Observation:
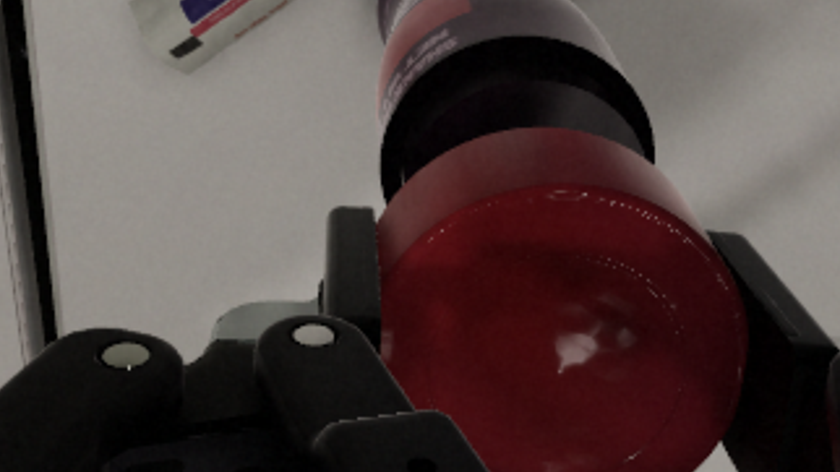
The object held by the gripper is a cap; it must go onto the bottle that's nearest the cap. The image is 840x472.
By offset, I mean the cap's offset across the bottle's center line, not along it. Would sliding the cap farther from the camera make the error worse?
No

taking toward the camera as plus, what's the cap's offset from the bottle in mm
+2.8 mm

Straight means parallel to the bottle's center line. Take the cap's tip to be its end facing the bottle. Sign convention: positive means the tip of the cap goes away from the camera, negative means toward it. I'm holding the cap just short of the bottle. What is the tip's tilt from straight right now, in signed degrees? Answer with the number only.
3

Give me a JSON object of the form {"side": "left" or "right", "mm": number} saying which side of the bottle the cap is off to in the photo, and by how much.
{"side": "left", "mm": 3.0}

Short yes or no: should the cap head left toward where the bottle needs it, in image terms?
No

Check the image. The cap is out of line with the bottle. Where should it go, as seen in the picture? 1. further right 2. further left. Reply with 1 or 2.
1
